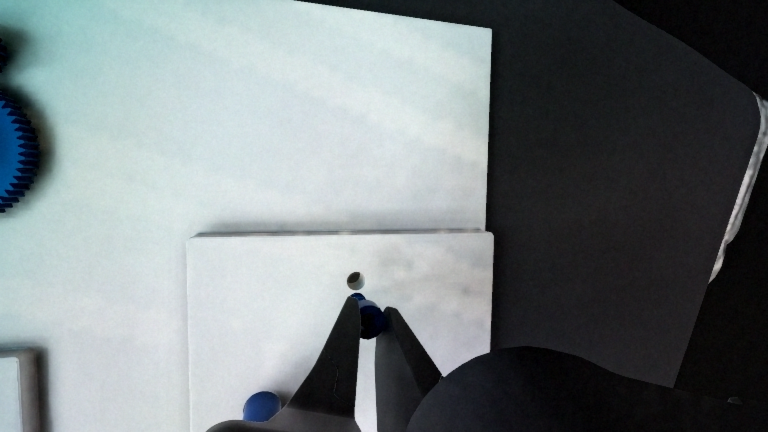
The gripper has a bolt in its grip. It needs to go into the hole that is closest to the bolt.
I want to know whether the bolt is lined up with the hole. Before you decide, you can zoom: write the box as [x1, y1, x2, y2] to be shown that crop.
[300, 250, 400, 350]
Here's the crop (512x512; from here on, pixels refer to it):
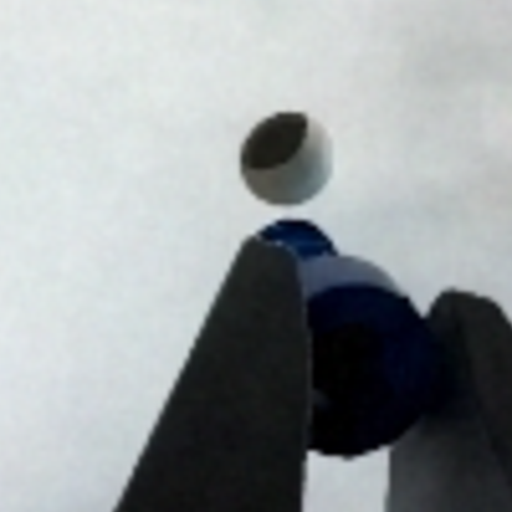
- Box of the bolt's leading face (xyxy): [240, 216, 334, 310]
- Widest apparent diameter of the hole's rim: 96 px
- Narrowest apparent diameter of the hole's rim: 89 px
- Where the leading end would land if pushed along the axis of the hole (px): (255, 210)
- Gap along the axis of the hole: 17 mm
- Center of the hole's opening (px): (288, 159)
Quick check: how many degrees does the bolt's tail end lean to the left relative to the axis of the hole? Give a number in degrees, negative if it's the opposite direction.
+1
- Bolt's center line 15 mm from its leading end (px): (317, 313)
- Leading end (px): (287, 263)
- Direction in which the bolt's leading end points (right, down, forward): [-0.23, -0.04, 0.97]
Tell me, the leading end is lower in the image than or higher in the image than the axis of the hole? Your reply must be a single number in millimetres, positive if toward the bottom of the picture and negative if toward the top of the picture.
+5
